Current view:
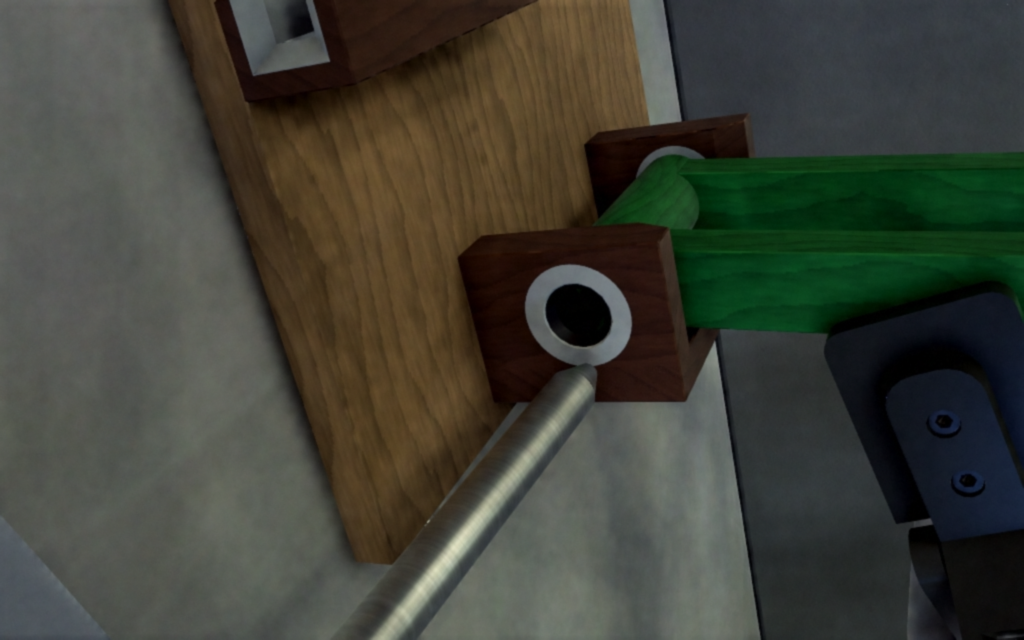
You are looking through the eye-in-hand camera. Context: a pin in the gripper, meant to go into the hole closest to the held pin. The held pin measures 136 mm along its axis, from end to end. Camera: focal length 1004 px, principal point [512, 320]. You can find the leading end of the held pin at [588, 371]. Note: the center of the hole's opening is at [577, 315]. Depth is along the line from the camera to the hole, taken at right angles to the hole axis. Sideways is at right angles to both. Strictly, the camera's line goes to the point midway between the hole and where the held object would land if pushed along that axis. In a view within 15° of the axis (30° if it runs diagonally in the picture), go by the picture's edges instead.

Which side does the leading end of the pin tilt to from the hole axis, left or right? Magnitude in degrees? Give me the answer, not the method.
Right, 3 deg
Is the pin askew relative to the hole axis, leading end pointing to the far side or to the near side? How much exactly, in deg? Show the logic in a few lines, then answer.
If it were straight, the pin would be seen about 35° from end-on
It's seen about 38° from end-on
Its back end leans 38 - 35 = 3° to the far side, so its leading end points to the near side
So: Near side, 3 deg
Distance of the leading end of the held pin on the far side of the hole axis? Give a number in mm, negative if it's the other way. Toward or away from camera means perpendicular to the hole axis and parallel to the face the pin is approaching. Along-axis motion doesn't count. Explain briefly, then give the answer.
Leading end at [588, 371], hole at [577, 315]
Gap along the axis ≈ 3.2 mm
Pushed straight in, it lands at [594, 363]
Its miss has a component of 29.2 px to the far side
Scale that way ≈ 4.42 px/mm
Offset = 29.2 / 4.42 = 6.6 mm
So: 6.6
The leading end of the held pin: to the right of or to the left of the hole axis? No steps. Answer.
Right
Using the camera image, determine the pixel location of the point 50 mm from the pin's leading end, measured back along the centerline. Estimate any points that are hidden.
[459, 532]
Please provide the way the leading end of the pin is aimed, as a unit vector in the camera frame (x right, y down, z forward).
[0.45, -0.44, 0.78]
